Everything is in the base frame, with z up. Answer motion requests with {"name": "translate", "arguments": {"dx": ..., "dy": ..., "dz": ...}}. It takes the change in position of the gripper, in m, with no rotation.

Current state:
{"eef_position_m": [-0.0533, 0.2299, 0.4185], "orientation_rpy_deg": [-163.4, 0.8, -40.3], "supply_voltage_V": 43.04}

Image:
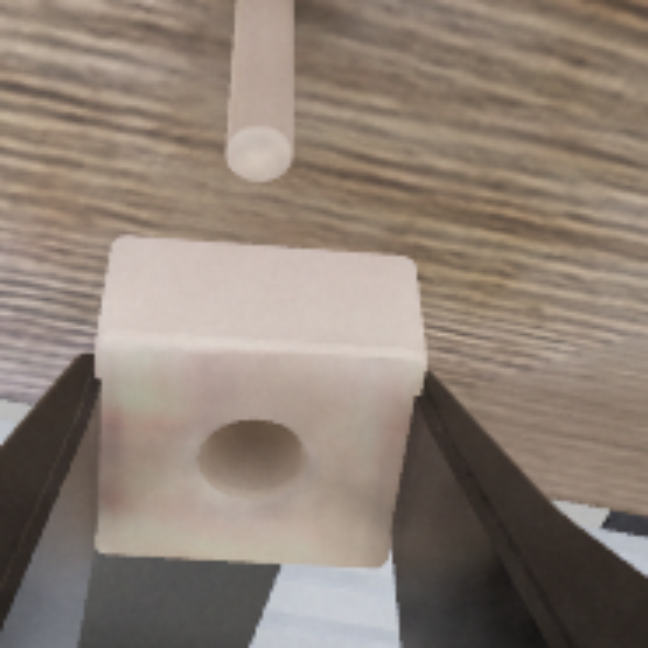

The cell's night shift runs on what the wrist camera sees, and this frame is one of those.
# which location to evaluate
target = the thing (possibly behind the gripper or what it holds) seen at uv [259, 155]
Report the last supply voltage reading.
43.04 V
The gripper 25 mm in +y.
{"name": "translate", "arguments": {"dx": 0.0000, "dy": 0.0250, "dz": 0.0000}}
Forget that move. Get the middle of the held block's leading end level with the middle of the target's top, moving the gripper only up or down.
{"name": "translate", "arguments": {"dx": 0.0000, "dy": 0.0000, "dz": -0.0432}}
